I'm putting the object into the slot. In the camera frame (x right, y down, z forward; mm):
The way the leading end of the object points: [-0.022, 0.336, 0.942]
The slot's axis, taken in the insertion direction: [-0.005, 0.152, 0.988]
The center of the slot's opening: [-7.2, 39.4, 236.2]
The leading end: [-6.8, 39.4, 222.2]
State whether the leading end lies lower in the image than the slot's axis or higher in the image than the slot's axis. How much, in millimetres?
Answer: lower, 2.1 mm
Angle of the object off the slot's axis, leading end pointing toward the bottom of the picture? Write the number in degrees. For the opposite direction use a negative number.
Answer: +11
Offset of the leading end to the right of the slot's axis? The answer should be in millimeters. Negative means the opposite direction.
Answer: +0.4
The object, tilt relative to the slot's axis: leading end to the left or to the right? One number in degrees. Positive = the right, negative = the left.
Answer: -1
